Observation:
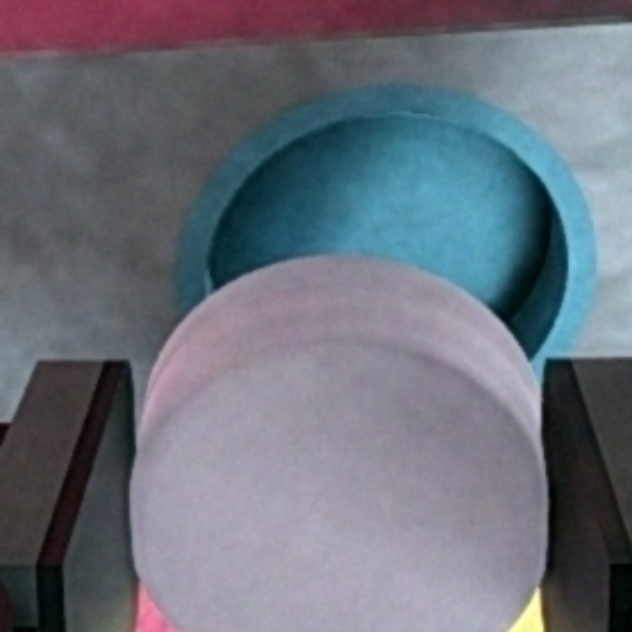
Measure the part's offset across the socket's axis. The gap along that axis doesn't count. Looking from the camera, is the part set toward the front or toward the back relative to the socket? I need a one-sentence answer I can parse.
It is set toward the front.
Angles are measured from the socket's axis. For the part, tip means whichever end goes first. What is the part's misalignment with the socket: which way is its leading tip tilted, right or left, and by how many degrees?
Right, 6 degrees
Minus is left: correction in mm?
6.2 mm
